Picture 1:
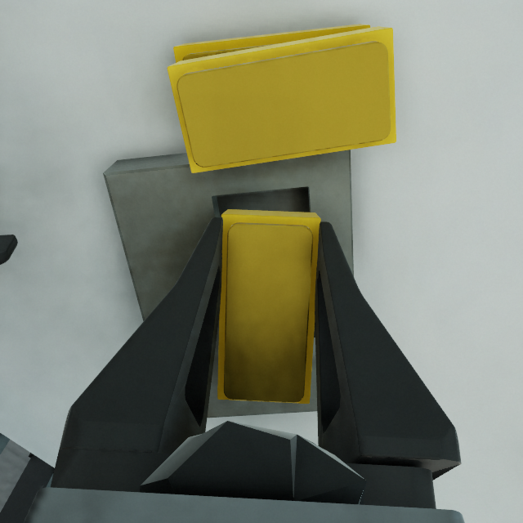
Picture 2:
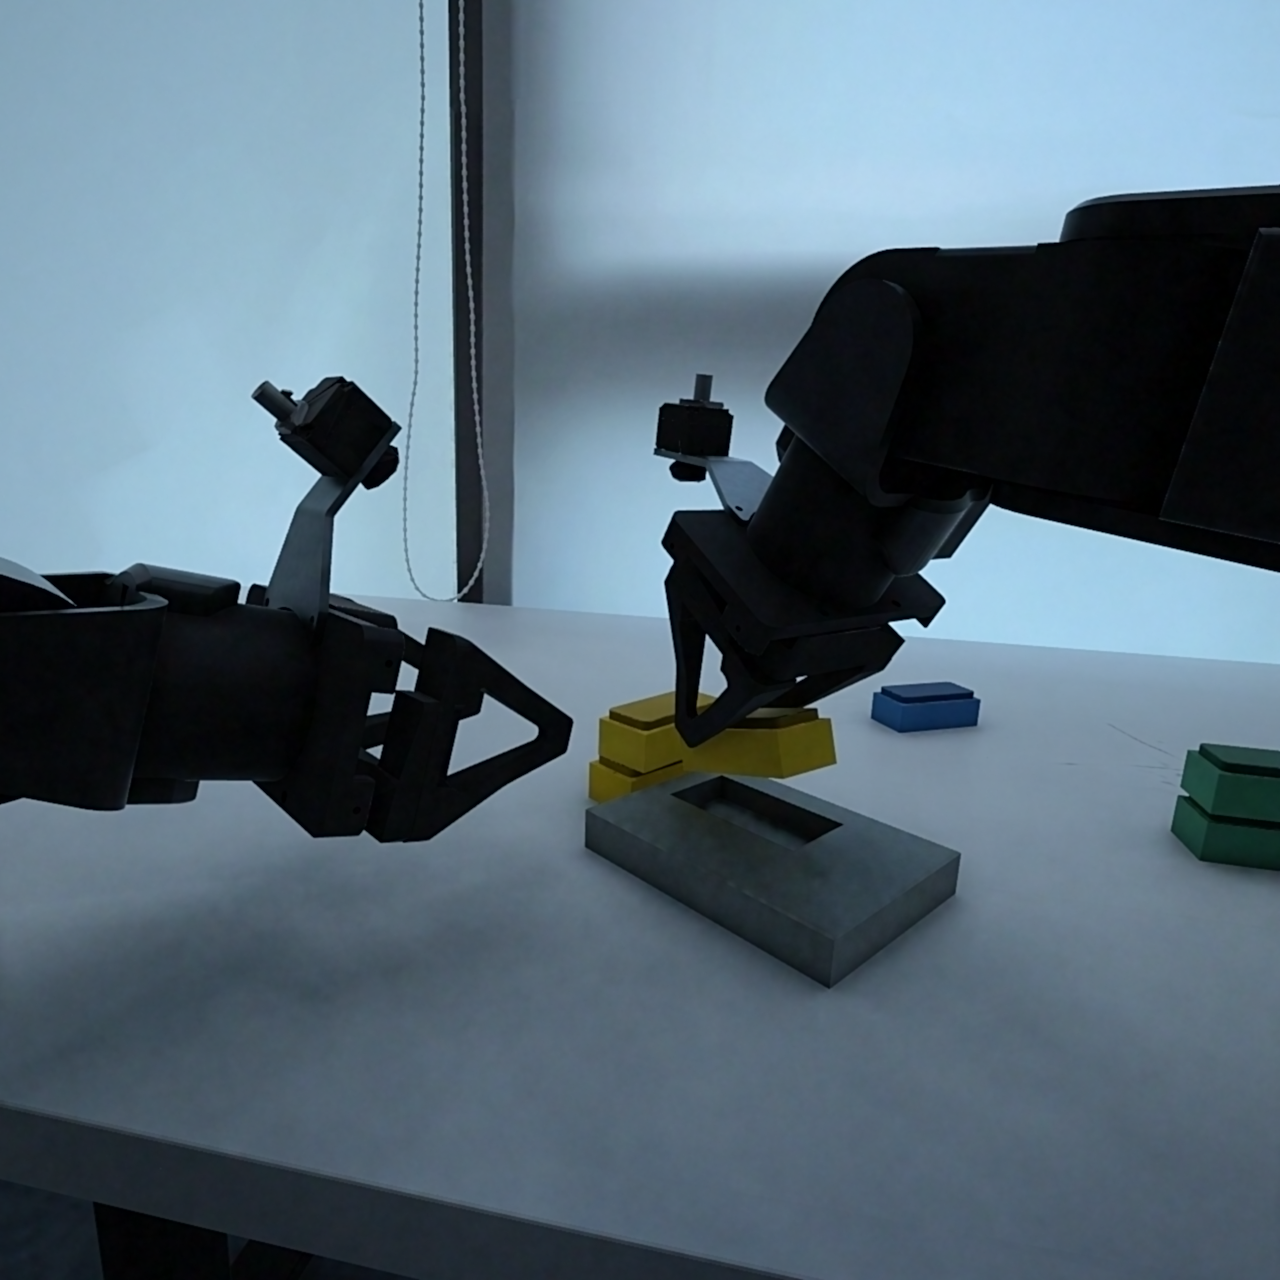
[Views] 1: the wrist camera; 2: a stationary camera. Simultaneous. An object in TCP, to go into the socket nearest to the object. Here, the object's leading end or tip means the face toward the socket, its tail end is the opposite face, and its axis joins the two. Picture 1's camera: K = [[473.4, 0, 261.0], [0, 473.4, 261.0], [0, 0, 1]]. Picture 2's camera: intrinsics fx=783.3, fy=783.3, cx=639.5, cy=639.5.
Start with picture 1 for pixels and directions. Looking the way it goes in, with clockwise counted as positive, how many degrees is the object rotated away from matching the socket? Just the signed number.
+8
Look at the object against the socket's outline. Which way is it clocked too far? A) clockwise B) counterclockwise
A
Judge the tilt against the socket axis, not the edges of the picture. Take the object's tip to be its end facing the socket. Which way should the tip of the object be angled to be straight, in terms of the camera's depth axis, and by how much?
Toward the camera, 17°
